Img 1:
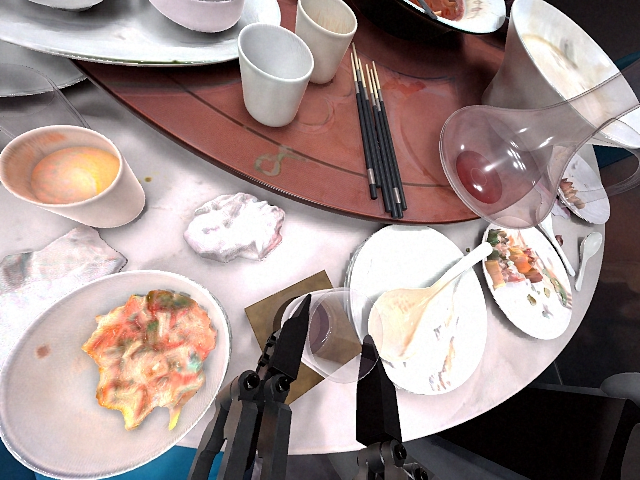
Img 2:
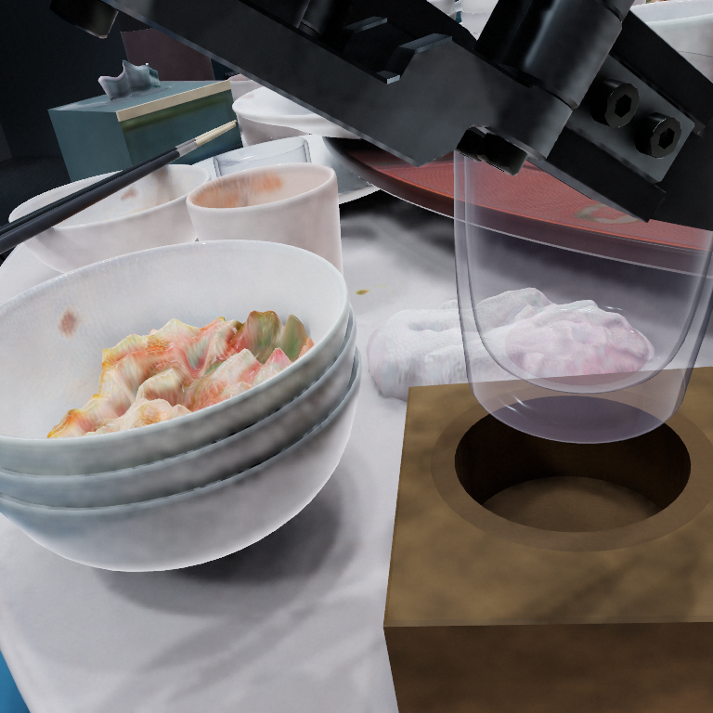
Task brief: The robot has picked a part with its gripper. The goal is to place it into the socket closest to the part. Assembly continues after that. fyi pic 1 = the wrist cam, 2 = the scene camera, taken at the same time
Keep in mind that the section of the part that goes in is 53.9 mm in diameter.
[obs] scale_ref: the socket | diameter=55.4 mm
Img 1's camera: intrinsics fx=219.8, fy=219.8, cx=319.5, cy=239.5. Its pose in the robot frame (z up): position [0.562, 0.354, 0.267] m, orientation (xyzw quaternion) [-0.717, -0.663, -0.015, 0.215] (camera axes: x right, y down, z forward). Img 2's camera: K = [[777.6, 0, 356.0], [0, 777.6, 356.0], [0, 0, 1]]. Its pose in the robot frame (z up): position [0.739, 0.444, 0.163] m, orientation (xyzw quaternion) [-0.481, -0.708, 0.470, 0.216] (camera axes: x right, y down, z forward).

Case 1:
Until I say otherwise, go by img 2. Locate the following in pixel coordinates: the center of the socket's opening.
[567, 455]
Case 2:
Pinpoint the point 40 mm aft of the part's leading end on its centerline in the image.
[586, 221]
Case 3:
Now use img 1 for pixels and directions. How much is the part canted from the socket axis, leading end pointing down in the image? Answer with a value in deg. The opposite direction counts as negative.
-1
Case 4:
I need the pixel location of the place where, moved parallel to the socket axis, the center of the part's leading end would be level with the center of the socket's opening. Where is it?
[302, 322]
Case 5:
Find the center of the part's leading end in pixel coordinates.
[307, 323]
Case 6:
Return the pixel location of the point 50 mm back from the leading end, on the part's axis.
[333, 329]
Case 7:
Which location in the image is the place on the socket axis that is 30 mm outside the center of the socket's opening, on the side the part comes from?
[310, 327]
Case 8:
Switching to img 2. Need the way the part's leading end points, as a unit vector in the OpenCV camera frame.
[0.08, 0.84, 0.53]
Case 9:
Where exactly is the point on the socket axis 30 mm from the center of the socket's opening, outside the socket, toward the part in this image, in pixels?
[565, 348]
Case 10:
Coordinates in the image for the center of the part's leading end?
[572, 380]
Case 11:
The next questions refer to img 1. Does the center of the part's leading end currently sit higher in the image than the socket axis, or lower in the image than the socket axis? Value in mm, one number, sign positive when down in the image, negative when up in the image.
-2.6
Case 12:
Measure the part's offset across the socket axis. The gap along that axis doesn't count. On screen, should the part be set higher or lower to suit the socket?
lower
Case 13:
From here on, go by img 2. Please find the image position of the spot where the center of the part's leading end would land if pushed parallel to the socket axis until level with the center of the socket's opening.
[573, 450]
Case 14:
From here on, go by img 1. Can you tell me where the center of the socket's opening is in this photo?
[302, 325]
